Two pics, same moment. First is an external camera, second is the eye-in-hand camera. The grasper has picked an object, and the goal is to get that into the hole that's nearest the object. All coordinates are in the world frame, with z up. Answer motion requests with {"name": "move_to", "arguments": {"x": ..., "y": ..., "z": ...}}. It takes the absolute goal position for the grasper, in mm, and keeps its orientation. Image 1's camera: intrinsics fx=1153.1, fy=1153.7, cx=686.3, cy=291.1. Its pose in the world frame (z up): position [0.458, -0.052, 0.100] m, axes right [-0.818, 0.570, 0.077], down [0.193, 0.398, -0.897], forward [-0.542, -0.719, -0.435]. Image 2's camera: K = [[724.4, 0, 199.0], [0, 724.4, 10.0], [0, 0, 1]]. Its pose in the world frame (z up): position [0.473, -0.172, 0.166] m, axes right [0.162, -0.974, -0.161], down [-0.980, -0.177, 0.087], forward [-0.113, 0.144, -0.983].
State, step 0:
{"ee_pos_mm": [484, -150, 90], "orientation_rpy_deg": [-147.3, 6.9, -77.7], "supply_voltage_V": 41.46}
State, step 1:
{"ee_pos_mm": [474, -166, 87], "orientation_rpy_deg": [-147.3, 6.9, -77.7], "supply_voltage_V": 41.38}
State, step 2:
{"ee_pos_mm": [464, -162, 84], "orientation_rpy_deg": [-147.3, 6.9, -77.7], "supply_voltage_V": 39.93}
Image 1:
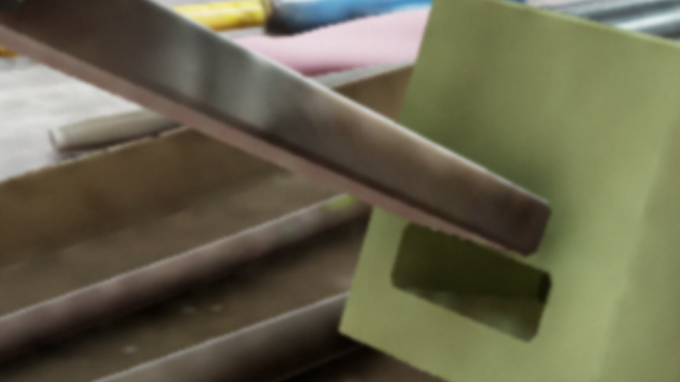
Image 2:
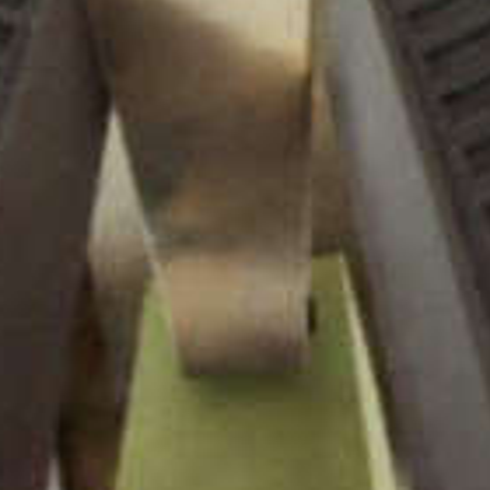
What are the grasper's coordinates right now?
[464, -162, 84]

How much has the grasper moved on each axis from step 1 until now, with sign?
[-10, 4, -3]

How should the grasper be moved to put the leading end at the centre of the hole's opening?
{"name": "move_to", "arguments": {"x": 466, "y": -162, "z": 76}}
